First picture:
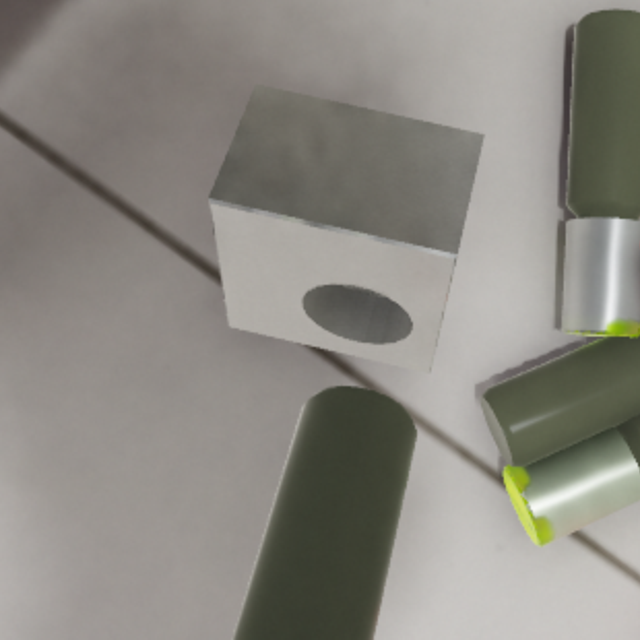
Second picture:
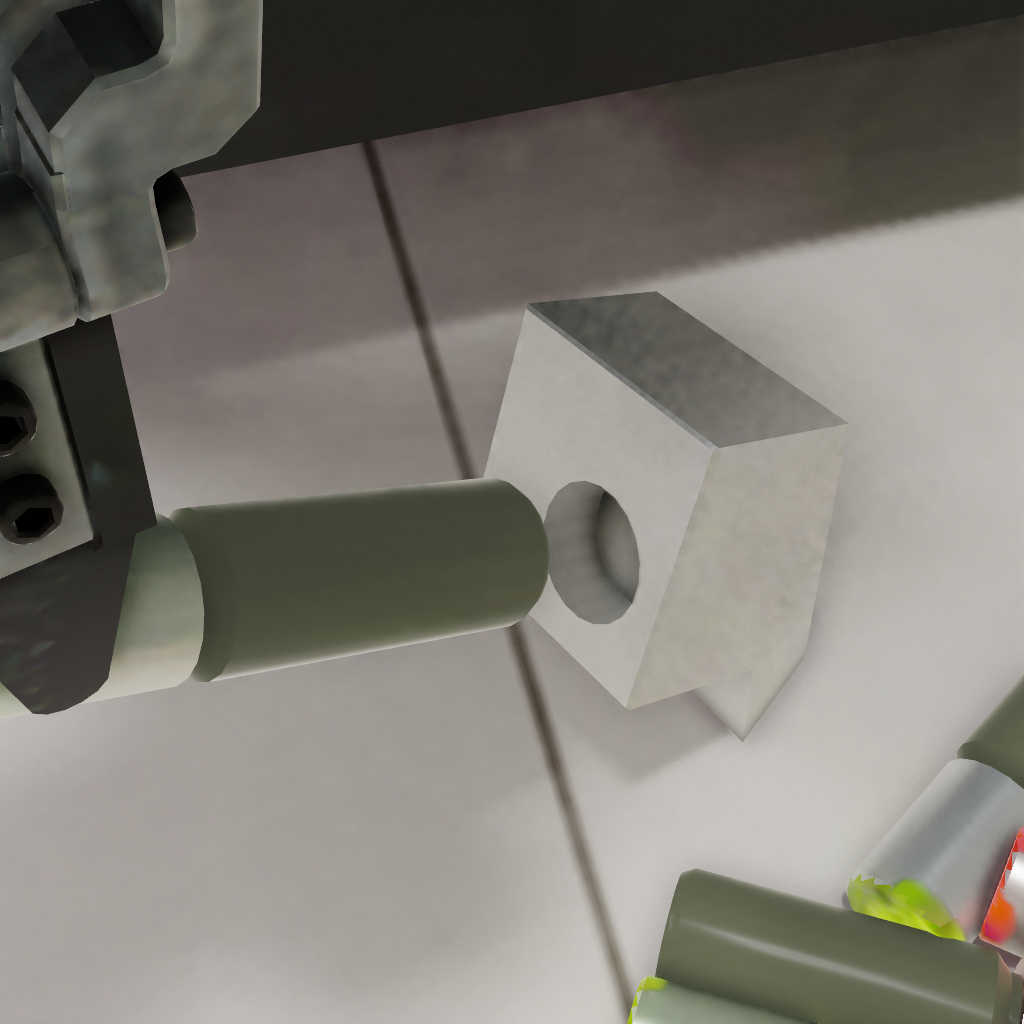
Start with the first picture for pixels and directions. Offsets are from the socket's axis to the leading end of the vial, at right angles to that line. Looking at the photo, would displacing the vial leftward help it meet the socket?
Yes

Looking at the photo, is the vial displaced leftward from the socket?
No

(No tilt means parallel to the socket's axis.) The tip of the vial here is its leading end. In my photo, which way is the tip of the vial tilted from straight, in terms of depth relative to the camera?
Away from the camera

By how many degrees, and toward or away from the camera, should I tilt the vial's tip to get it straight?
5 degrees, toward the camera.

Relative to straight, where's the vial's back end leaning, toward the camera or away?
It's leaning toward the camera.

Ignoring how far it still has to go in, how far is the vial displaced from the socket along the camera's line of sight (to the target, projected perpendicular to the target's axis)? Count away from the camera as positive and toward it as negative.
-10.0 mm

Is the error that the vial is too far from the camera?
No

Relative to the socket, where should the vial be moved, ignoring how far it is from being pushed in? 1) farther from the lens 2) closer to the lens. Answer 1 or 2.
1
